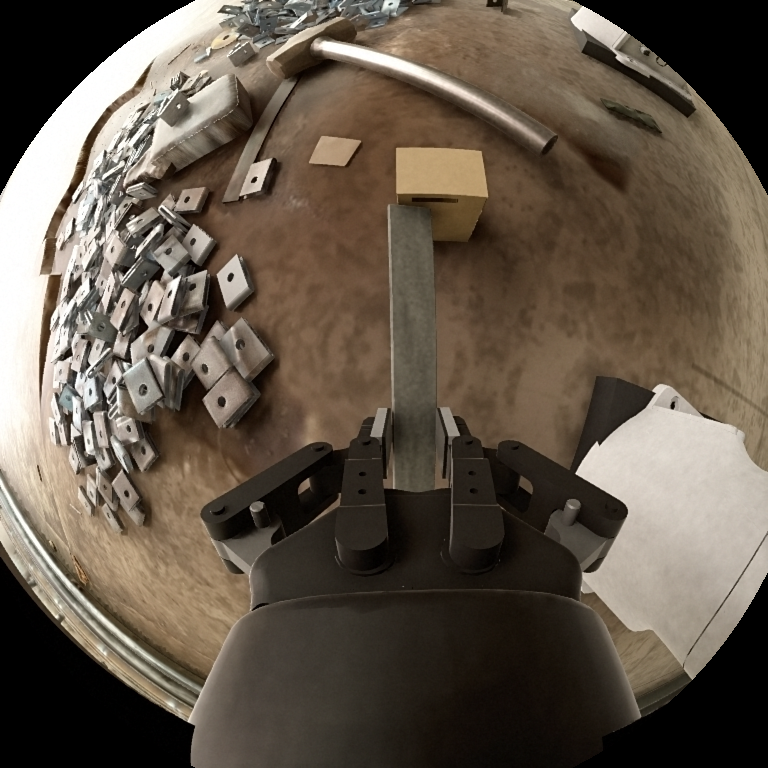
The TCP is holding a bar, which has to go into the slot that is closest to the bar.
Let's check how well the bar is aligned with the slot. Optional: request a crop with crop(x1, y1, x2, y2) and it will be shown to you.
crop(340, 180, 520, 360)
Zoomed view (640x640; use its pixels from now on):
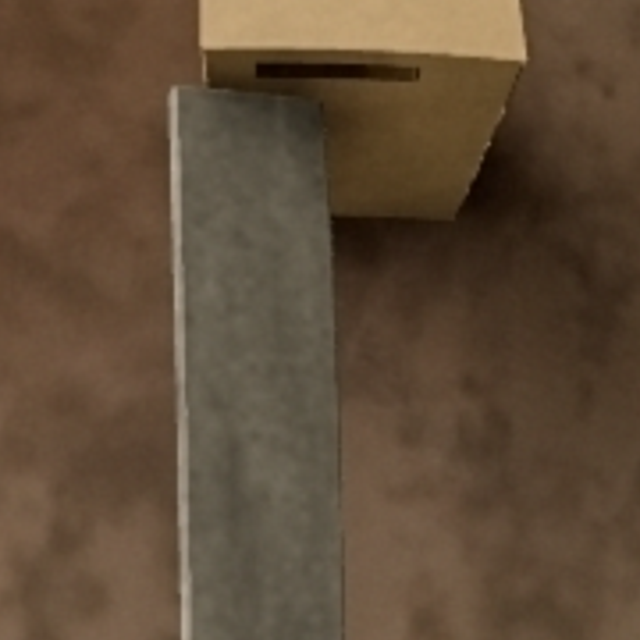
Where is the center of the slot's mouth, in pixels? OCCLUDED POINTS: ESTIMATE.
[337, 71]
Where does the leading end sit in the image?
[247, 96]
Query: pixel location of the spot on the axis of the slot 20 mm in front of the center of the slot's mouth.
[343, 181]
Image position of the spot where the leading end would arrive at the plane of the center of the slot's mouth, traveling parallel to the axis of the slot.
[246, 87]
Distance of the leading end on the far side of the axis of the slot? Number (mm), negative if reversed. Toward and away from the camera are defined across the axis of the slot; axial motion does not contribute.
+5.1
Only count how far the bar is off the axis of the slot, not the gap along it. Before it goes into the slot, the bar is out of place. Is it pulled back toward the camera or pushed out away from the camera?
Pushed out
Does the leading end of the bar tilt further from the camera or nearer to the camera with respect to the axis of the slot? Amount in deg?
nearer, 3.3 degrees
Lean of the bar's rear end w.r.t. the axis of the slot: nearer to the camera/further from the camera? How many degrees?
further, 3.3 degrees
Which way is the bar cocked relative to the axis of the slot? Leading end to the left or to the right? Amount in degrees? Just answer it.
left, 1.5 degrees
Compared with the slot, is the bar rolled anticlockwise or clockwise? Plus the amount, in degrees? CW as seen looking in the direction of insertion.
clockwise, 16.6 degrees
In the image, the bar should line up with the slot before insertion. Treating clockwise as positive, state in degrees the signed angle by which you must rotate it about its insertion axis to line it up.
-16.6°
